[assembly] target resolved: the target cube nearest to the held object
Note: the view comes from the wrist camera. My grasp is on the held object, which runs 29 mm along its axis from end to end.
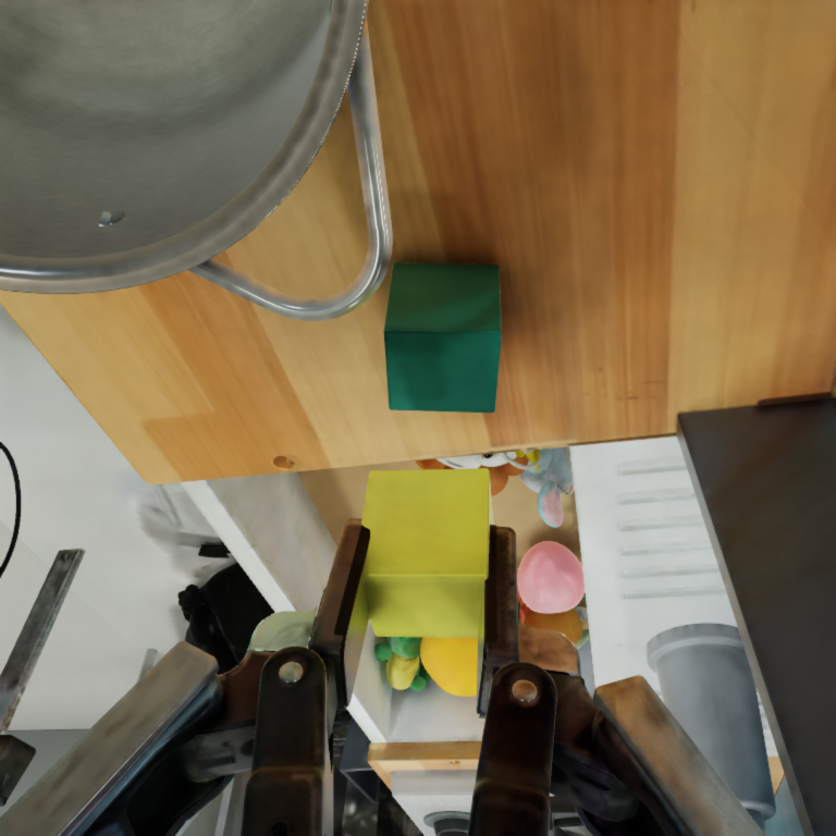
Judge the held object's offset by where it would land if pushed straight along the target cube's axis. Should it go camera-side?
Yes.
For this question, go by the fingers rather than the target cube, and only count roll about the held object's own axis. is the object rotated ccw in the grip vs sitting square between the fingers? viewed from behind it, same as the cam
yes
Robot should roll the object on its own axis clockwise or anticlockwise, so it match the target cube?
clockwise
